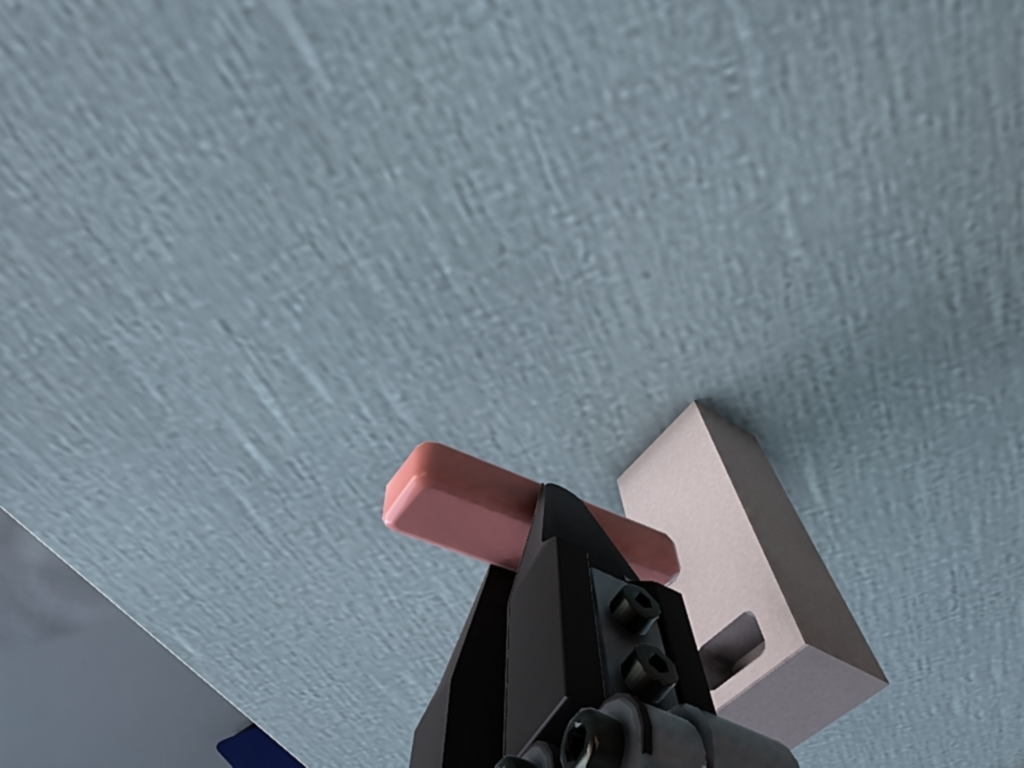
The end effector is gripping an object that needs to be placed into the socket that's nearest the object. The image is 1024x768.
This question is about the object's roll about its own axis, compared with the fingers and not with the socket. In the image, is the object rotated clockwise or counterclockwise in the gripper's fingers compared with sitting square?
clockwise

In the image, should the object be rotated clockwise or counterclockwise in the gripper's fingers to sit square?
counterclockwise

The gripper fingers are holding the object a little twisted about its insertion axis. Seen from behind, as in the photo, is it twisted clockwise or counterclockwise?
Clockwise

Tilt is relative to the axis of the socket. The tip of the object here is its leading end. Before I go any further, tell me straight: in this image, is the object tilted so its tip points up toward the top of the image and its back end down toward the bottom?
Yes

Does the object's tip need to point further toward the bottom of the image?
Yes

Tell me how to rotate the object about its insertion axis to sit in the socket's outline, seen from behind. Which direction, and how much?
Counterclockwise, 7.3 degrees

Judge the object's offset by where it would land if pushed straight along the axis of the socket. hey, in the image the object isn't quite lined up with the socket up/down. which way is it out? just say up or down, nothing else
up

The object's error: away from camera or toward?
Toward the camera.

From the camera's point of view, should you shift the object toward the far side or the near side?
The far side
